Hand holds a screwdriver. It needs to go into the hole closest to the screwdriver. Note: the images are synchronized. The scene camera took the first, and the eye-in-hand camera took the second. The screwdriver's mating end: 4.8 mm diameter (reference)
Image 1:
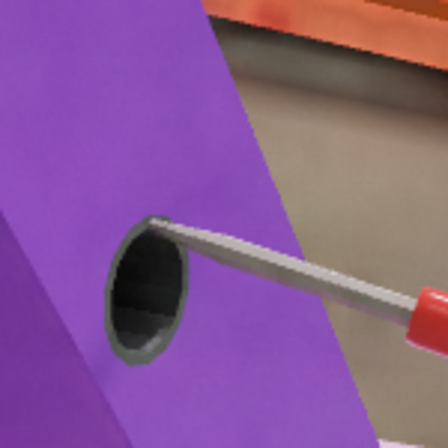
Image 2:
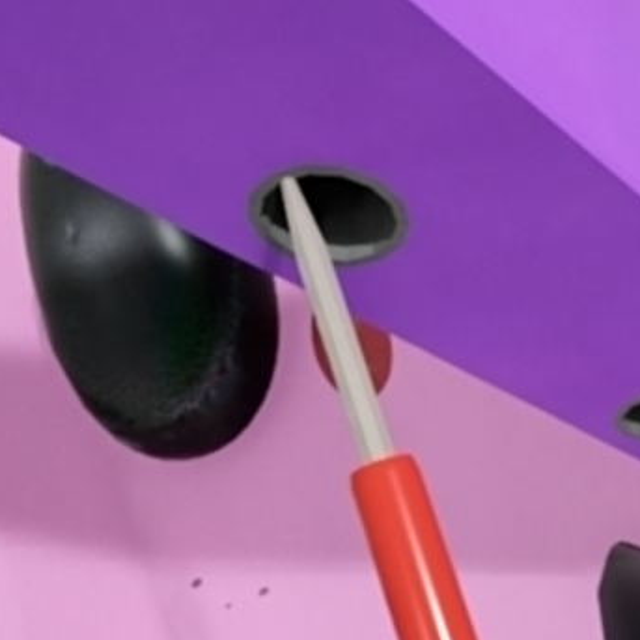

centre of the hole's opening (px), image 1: (148, 290)
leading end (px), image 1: (150, 224)
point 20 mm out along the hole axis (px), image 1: (368, 331)
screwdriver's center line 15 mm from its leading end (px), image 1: (329, 285)
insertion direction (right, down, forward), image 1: [-0.89, -0.13, 0.43]
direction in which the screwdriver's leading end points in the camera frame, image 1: [-0.94, -0.31, 0.10]
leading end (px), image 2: (287, 181)
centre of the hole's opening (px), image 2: (329, 220)
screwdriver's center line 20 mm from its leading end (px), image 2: (372, 438)
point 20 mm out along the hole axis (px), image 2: (311, 454)
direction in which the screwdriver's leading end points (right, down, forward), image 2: [-0.34, -0.91, 0.25]
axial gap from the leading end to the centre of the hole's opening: 1.1 mm
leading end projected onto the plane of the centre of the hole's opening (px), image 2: (288, 169)
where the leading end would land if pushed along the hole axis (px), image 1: (139, 223)

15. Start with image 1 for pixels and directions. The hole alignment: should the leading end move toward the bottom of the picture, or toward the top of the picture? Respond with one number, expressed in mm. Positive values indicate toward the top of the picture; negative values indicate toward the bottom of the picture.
-5.2

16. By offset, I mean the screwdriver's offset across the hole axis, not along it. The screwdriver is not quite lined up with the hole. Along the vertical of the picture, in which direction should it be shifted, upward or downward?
Downward

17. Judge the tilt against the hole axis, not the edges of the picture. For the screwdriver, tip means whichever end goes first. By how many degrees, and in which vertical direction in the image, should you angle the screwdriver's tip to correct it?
9° down

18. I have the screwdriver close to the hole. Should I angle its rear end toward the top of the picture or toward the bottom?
Top

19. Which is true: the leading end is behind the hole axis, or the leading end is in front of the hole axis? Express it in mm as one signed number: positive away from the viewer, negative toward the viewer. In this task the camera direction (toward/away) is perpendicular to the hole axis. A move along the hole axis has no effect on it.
-3.1

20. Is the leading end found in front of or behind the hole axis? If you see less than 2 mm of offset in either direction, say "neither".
in front

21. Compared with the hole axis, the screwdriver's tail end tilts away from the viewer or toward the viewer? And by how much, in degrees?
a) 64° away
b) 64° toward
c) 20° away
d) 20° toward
c

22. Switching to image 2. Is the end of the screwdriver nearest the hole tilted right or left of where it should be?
left

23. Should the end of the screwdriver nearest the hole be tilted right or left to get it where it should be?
right
